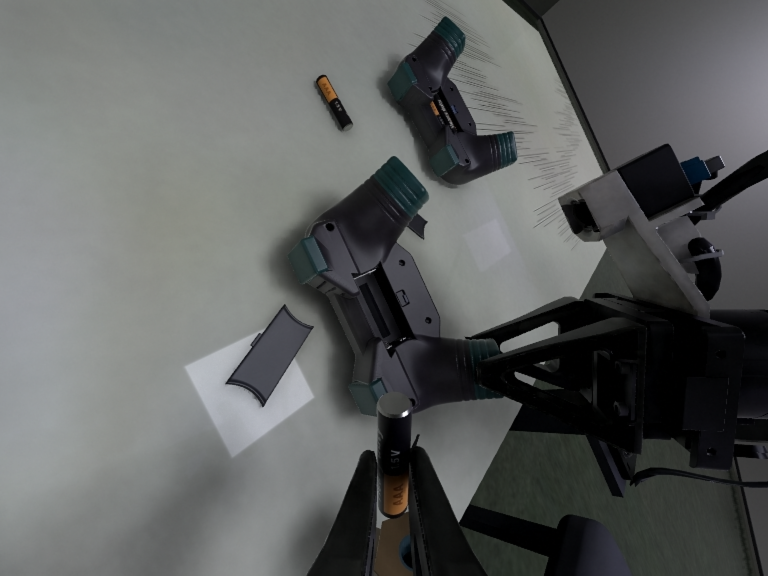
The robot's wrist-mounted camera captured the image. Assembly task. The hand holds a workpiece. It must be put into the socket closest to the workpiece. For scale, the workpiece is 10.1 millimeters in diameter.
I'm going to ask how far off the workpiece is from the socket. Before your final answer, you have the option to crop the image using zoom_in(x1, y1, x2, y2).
zoom_in(290, 356, 510, 576)
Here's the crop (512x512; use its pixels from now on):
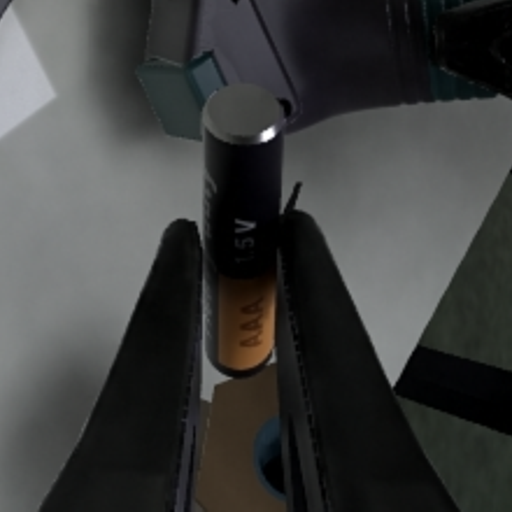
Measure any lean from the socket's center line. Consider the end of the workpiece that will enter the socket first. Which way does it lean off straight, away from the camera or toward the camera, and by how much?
Toward the camera, 2°
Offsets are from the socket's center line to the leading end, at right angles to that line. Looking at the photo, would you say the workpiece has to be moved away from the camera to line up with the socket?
Yes
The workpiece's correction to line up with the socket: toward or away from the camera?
Away
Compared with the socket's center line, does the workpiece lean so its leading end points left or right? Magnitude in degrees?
0 deg
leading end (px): (238, 348)
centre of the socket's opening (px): (290, 456)
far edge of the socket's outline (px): (290, 419)
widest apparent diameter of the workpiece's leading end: 71 px
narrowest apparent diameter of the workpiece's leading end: 67 px
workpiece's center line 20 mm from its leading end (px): (240, 250)
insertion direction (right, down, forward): [0.01, 0.91, 0.41]
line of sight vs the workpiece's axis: 32 deg
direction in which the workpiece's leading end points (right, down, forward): [0.00, 0.93, 0.38]
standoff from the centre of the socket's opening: 34.7 mm
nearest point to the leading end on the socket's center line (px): (298, 325)
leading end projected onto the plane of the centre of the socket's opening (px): (237, 479)
